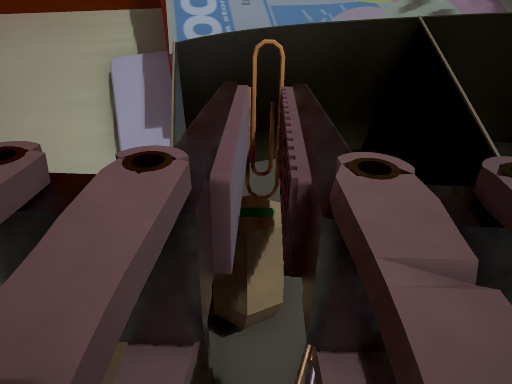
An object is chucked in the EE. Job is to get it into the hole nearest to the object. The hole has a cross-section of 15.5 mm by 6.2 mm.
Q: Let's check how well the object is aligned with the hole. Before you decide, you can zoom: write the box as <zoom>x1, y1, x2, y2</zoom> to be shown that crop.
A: <zoom>190, 70, 370, 250</zoom>
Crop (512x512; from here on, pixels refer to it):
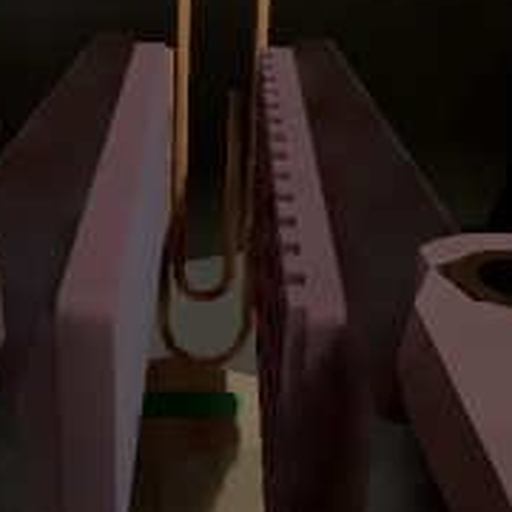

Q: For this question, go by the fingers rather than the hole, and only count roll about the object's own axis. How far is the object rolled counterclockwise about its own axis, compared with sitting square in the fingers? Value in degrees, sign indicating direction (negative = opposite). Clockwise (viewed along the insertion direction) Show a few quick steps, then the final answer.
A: Across its leading end, its midline runs from (171, 365) to (236, 367)
Square in the fingers, that would run from (171, 365) to (236, 367)
So it's rolled about 0°
Final answer: 0
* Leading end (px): (204, 366)
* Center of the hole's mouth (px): (167, 404)
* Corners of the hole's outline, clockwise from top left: (100, 390), (237, 392), (238, 418), (95, 415)
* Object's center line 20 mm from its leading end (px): (209, 193)
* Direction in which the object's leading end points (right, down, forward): [-0.02, 0.91, 0.41]
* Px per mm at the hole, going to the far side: 4.1
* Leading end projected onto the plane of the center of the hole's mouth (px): (203, 393)
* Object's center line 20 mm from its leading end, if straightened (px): (206, 193)
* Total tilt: 1°
